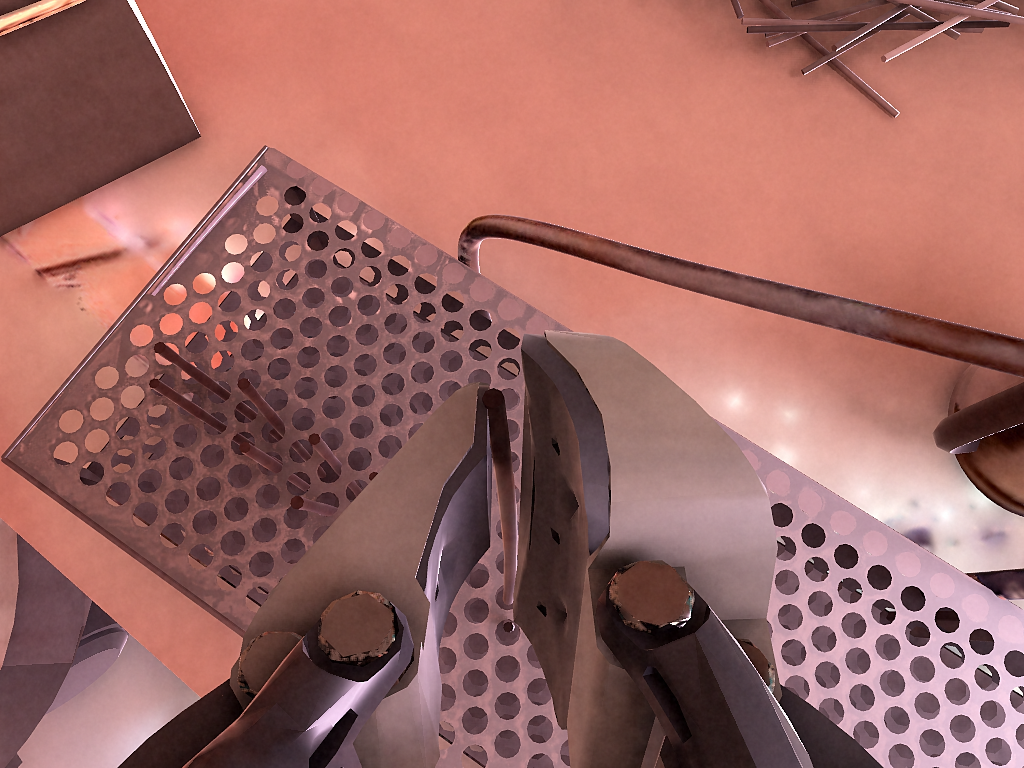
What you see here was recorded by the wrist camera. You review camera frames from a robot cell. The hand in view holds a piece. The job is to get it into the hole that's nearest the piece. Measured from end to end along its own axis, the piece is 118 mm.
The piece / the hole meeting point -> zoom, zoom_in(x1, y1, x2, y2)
zoom_in(440, 540, 540, 640)
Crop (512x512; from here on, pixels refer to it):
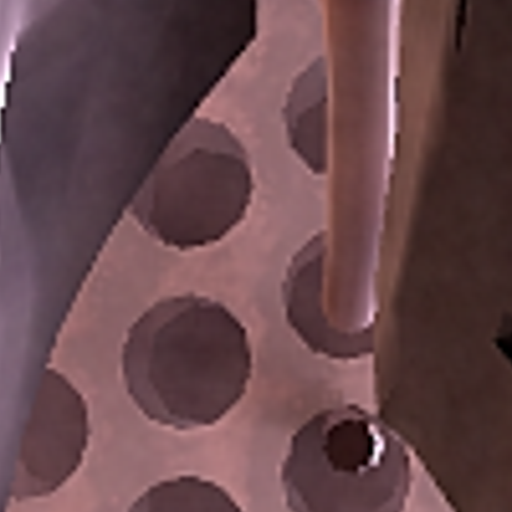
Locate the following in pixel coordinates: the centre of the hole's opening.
(347, 292)
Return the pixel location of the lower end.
(349, 306)
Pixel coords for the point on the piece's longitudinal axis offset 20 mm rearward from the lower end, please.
(342, 207)
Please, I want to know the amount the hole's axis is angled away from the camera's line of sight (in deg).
1
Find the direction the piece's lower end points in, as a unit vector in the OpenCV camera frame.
[0.01, 0.47, 0.88]
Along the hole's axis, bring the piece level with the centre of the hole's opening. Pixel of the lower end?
(346, 318)
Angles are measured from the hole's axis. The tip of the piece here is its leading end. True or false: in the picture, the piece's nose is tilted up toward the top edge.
False
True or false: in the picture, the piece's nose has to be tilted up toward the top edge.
True
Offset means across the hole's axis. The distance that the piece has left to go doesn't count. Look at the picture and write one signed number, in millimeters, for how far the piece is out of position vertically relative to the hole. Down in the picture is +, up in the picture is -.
+2 mm
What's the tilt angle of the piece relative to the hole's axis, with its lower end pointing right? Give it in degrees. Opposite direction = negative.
1
